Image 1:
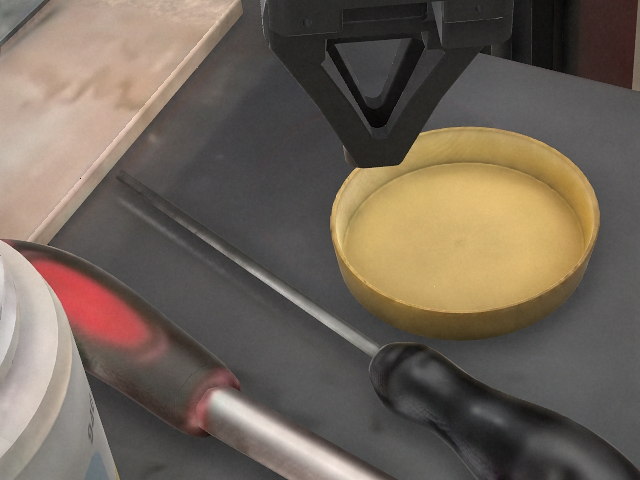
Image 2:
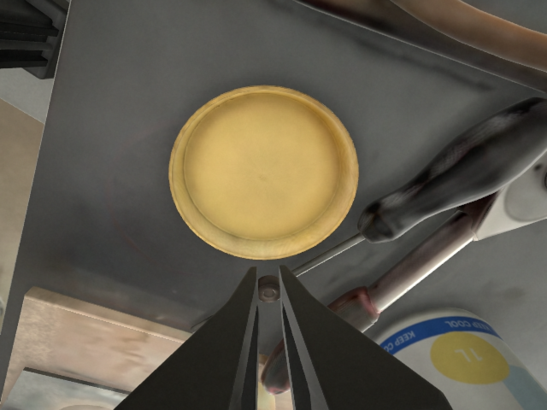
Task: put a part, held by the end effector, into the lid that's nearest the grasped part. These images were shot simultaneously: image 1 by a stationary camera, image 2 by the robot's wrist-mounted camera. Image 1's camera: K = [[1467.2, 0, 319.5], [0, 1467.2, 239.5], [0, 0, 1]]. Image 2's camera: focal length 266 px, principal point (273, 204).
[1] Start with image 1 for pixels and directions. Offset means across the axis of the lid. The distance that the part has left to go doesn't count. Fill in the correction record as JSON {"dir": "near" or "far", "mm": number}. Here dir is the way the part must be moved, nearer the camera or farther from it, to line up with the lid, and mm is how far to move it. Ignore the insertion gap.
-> {"dir": "far", "mm": 2}

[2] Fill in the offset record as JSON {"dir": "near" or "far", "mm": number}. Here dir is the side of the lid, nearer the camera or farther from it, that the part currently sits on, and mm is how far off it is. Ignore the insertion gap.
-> {"dir": "near", "mm": 2}

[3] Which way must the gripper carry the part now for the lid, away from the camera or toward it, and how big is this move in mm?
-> Away from the camera, 2 mm.

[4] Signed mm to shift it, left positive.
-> -32 mm

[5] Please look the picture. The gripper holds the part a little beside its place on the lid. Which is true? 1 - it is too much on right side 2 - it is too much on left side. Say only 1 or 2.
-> 2
